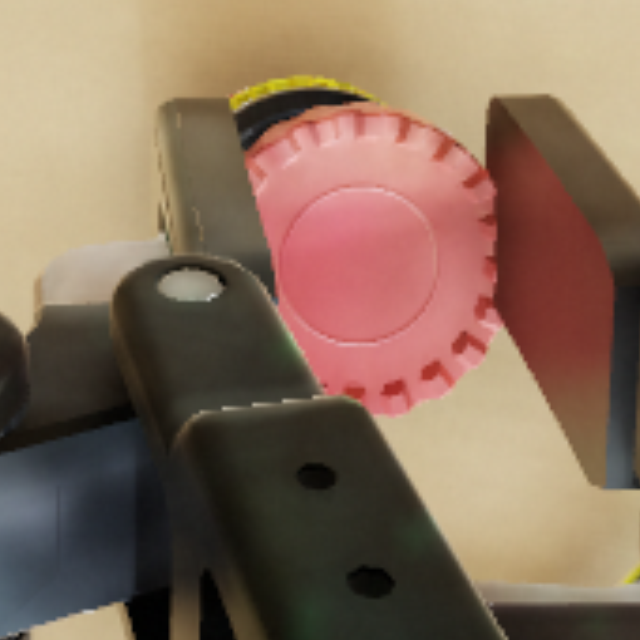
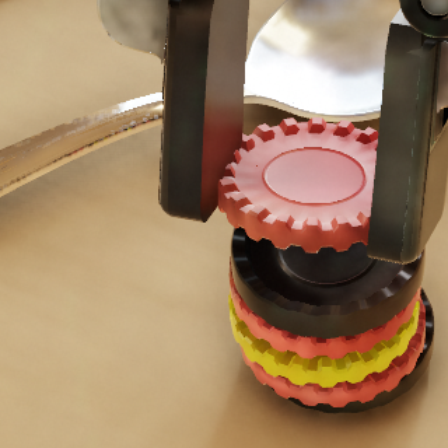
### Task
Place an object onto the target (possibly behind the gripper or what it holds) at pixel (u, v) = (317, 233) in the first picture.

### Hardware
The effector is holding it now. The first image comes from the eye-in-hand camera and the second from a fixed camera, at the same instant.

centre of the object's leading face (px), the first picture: x=353, y=252
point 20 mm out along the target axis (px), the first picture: x=346, y=245
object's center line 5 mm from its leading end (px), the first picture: x=362, y=268
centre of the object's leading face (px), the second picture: x=313, y=196
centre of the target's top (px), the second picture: x=327, y=240
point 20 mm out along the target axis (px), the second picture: x=324, y=158
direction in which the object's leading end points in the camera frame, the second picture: [0.01, 0.81, 0.58]
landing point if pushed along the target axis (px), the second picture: x=315, y=231
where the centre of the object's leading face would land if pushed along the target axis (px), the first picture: x=340, y=246

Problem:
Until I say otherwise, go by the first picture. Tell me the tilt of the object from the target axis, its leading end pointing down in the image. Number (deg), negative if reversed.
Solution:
-14.6

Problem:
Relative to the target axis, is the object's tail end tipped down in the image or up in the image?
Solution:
down

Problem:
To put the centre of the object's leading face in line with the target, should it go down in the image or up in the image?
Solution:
up

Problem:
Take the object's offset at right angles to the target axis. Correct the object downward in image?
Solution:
No

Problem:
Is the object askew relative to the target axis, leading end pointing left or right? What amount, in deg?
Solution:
left, 1.2°

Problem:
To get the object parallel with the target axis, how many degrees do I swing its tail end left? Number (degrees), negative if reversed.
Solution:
1.2

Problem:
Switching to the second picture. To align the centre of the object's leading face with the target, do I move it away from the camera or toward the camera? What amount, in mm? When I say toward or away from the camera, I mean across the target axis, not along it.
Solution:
toward, 2.1 mm

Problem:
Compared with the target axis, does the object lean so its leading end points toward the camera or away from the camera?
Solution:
toward

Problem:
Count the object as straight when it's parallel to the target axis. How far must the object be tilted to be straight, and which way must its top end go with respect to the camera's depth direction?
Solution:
14.2 degrees, top end toward the camera
